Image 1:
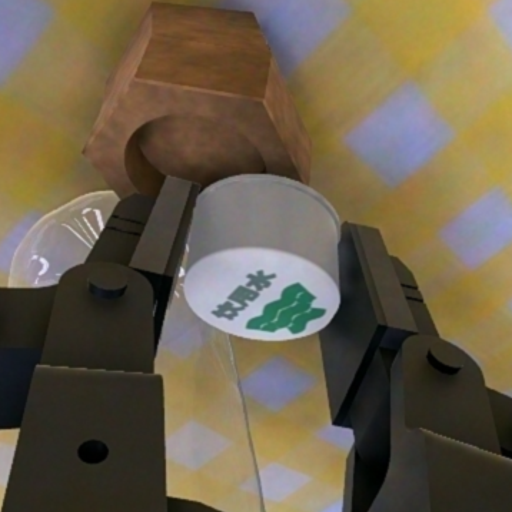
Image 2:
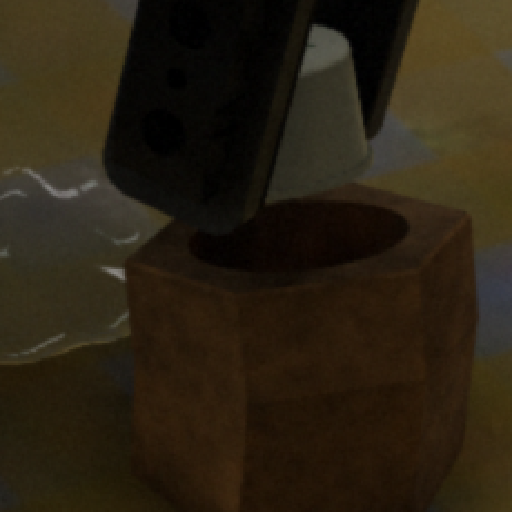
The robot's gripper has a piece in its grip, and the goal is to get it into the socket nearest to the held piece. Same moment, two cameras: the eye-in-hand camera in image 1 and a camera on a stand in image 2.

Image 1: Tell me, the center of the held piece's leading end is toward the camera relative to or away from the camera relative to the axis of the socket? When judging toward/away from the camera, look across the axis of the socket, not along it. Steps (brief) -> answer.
Image 1: leading end at (264, 228), socket at (195, 172)
Image 2: leading end at (263, 170), socket at (298, 235)
Let g be the gap along the axis, d the offset away from image 1's camera, and s the offset to the right in image 1
s ≈ 16.9 mm
In image 1 it looks 7.5 mm out along the axis: 0.7 g + 0.71 d - 0.06 s = 7.5
In image 2 it looks -4.1 mm across the axis (right is positive): -0.91 d - 0.42 s = -4.1
Solving: g = 15.5 mm, d = -3.3 mm
So: toward
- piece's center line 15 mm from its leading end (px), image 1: (256, 287)
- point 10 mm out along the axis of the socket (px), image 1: (187, 203)
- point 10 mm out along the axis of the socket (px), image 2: (292, 170)
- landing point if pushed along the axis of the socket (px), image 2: (272, 274)
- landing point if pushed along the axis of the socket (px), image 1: (271, 177)
